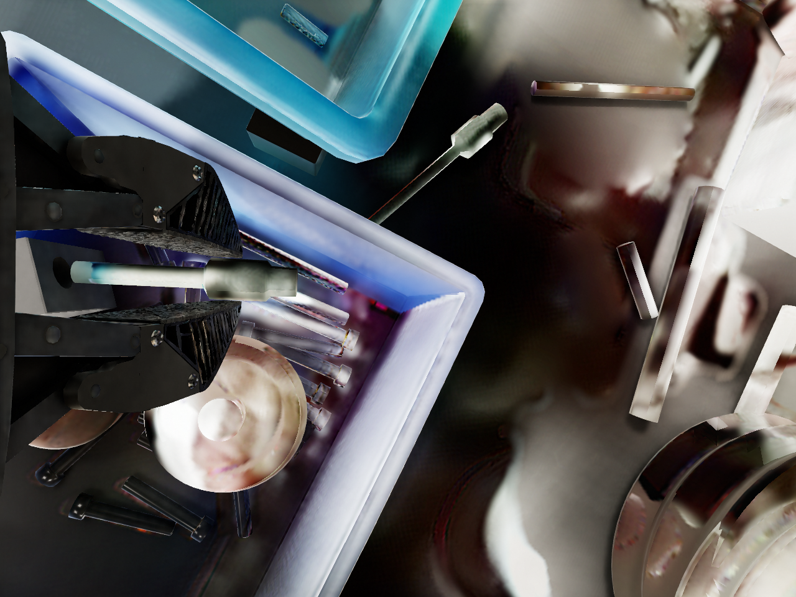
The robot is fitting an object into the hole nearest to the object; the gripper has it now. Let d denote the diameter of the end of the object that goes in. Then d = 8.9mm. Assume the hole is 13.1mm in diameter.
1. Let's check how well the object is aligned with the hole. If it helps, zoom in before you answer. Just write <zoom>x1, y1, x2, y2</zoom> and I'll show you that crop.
<zoom>10, 210, 160, 360</zoom>
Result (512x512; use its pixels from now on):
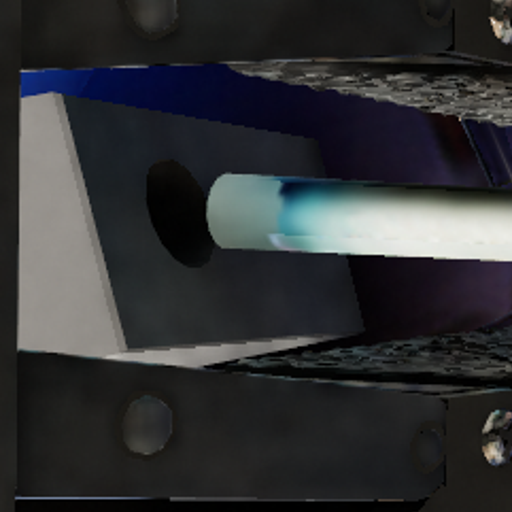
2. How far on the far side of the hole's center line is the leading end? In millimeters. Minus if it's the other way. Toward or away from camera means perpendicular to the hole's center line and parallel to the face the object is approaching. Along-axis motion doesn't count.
2.1
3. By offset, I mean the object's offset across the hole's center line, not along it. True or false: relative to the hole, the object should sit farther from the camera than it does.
False
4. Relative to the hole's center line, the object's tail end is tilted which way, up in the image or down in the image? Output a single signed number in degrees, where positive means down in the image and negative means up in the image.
15
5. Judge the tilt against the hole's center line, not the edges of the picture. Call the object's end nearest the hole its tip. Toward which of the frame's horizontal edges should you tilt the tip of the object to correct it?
Toward the bottom edge
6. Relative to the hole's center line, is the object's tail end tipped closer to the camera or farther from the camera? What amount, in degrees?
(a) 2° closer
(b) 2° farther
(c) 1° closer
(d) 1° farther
a
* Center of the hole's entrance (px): (181, 213)
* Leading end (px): (227, 211)
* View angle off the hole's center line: 64°
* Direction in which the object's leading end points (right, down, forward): [-0.99, -0.04, -0.16]
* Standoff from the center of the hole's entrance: 3.9 mm
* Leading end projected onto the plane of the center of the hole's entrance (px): (192, 217)
